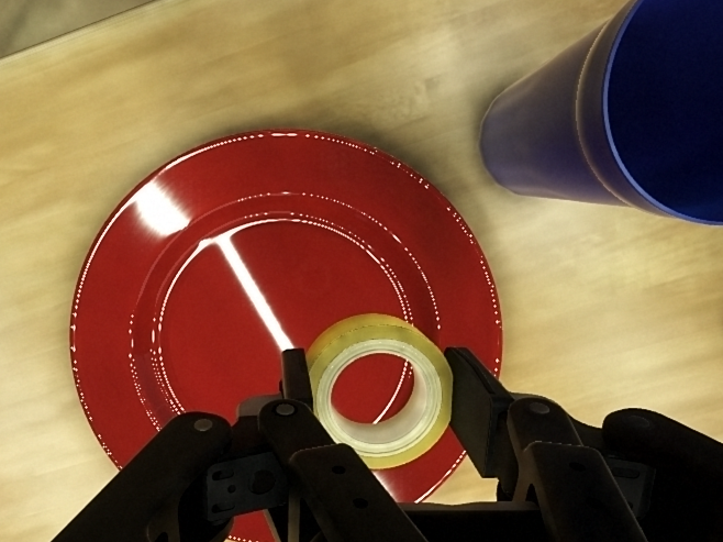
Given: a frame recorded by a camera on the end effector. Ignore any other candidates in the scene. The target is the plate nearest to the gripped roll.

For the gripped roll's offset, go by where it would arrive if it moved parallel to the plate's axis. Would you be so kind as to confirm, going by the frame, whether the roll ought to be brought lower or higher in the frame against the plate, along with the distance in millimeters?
Lower, 34.0 mm

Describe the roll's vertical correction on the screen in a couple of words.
Move it down

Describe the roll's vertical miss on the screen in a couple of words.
Too far up

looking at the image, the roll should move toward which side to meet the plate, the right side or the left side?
the left side
